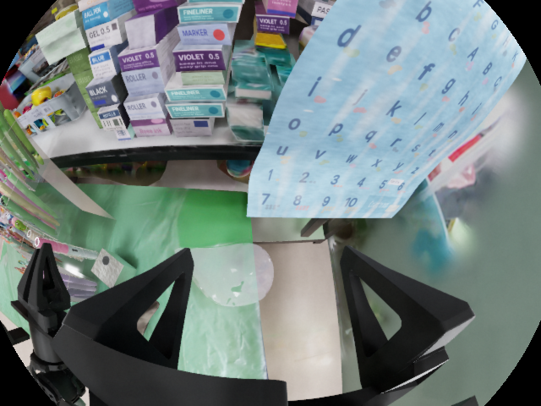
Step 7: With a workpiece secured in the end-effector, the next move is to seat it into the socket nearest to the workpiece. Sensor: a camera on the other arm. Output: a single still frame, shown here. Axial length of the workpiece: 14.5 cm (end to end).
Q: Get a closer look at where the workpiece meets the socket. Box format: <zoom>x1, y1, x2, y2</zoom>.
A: <zoom>50, 210, 150, 310</zoom>
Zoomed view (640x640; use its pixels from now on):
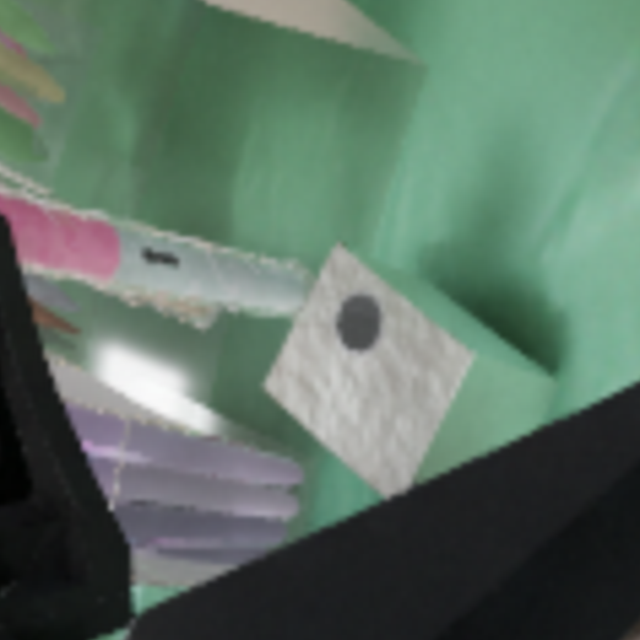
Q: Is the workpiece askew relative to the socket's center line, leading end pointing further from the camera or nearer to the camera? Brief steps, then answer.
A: If it were straight, the workpiece would be seen about 40° from end-on
It's seen about 38° from end-on
Its back end leans 40 - 38 = 2° nearer to the camera, so its leading end points further from the camera
=> Further
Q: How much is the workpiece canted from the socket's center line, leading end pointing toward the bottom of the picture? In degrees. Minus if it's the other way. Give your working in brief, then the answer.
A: Leading end at [296, 292]
50 mm back along its center line: [183, 269]
If it were straight, that would be at [183, 244]
The difference has a component of 23.6 px toward the bottom of the picture
At about 4.11 px/mm, that's 23.6 / 4.11 = 5.7 mm
Its back end leans asin(5.7 / 50) = 7° that way, so its leading end points toward the top of the picture
=> -7
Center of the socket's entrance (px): [359, 322]
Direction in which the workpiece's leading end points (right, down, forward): [-0.18, 0.32, 0.93]
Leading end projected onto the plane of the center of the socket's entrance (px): [359, 316]
